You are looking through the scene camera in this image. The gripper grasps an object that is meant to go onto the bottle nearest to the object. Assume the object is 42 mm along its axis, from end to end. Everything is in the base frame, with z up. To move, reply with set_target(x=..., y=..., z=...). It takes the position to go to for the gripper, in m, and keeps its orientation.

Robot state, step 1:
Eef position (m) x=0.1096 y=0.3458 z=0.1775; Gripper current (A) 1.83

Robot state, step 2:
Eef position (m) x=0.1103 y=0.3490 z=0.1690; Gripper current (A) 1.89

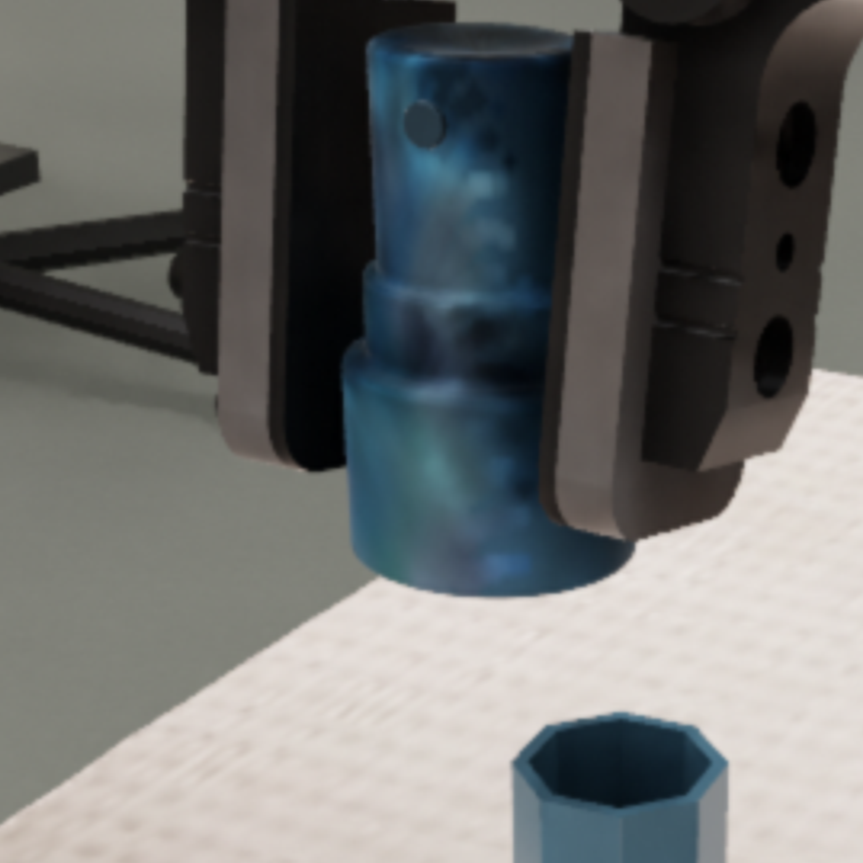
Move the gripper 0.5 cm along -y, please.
set_target(x=0.1103, y=0.3440, z=0.1690)
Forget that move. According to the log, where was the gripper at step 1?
x=0.1096 y=0.3458 z=0.1775
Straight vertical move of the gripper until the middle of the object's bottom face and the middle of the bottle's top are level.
set_target(x=0.1103, y=0.3490, z=0.1488)
